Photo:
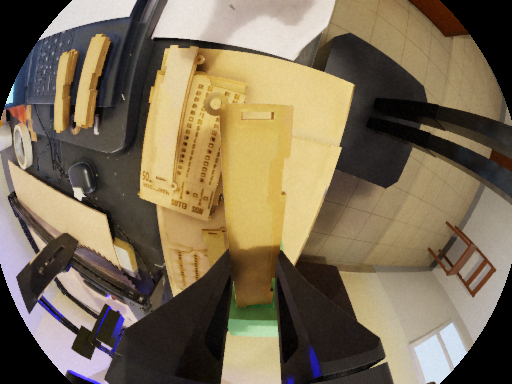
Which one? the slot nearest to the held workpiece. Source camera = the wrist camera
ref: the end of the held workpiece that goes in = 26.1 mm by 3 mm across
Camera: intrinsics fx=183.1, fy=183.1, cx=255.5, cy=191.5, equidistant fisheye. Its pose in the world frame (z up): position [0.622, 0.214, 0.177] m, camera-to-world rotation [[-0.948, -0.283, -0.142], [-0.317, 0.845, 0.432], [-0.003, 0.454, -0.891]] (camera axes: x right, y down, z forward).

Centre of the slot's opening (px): (254, 304)
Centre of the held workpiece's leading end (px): (253, 304)
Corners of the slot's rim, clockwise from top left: (236, 300), (273, 301), (274, 307), (235, 306)
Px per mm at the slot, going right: 1.3
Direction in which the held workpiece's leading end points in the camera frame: [-0.01, 0.88, 0.47]
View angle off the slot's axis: 28°
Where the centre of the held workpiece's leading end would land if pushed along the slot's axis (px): (253, 304)
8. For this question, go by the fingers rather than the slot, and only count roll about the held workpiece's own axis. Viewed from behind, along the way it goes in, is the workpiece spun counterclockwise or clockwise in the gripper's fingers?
counterclockwise
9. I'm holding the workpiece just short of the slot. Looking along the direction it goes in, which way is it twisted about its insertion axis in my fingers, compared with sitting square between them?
Counterclockwise
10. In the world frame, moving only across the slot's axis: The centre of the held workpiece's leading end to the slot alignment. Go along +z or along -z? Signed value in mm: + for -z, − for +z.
0.4
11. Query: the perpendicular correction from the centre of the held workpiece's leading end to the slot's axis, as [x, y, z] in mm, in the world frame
[-0.6, -0.2, -0.4]
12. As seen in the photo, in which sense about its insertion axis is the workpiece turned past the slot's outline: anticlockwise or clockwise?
anticlockwise
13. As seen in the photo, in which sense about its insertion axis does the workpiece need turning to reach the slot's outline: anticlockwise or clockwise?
clockwise
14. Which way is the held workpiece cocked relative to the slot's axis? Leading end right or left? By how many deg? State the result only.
Left, 1°
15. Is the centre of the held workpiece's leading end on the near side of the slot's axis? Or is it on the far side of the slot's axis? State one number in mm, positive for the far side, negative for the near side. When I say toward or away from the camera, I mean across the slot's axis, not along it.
-0.4
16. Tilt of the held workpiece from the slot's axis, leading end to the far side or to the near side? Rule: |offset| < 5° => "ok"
ok
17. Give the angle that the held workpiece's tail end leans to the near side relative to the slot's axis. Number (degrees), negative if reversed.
1
